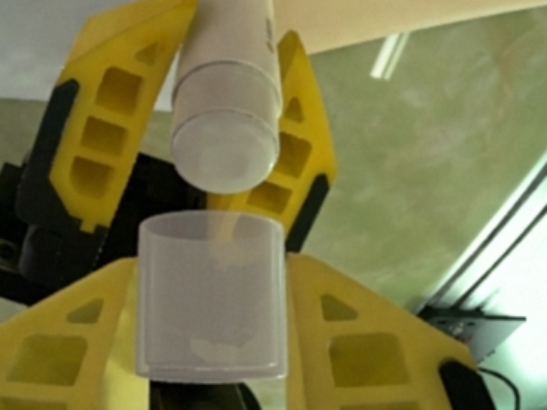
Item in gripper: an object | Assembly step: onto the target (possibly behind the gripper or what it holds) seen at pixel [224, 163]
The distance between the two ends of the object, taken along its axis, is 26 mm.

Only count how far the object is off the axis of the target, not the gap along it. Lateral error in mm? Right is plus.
-2.1 mm
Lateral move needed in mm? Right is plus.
2.1 mm
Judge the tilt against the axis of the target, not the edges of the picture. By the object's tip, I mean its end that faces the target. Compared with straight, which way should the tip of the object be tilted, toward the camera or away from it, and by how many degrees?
Away from the camera, 26°
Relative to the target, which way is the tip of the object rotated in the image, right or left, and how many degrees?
Left, 2 degrees
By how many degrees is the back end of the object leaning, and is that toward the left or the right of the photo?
2°, toward the right.
